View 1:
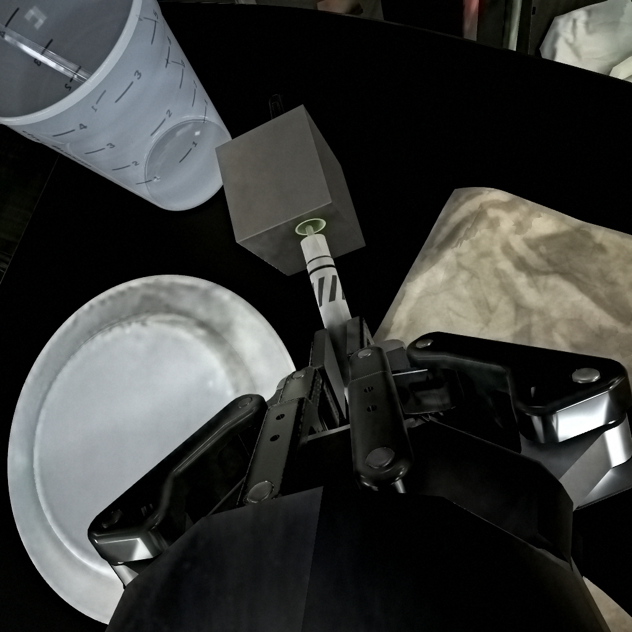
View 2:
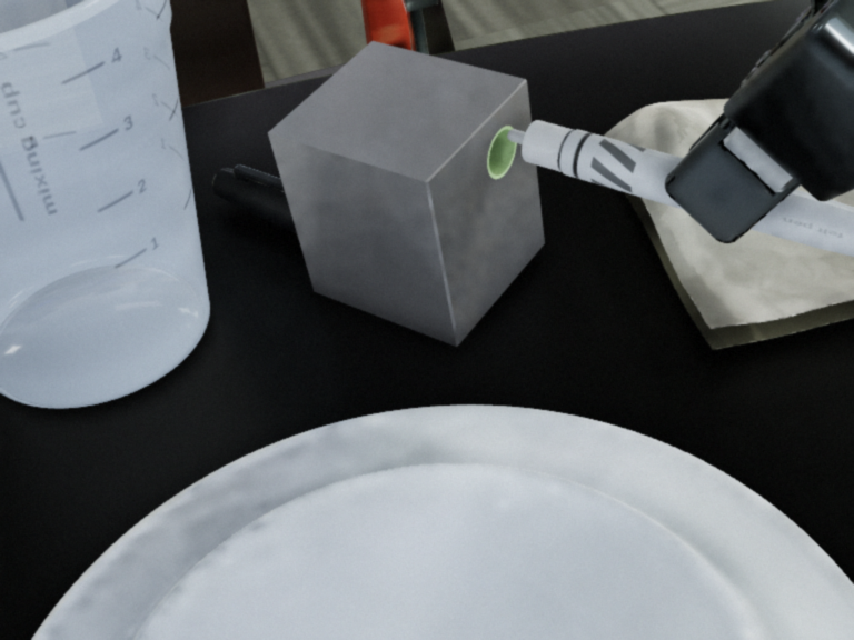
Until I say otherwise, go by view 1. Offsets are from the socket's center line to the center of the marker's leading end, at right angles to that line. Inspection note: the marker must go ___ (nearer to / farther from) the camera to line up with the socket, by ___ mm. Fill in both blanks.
Farther from, 6 mm

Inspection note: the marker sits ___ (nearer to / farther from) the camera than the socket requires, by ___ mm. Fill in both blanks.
Nearer to, 6 mm

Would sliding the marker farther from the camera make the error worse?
No

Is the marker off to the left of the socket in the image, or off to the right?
It's off to the left.

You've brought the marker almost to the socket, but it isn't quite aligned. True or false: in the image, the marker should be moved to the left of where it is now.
False

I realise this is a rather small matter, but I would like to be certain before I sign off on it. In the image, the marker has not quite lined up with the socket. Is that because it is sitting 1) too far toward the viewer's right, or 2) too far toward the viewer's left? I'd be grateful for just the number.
2
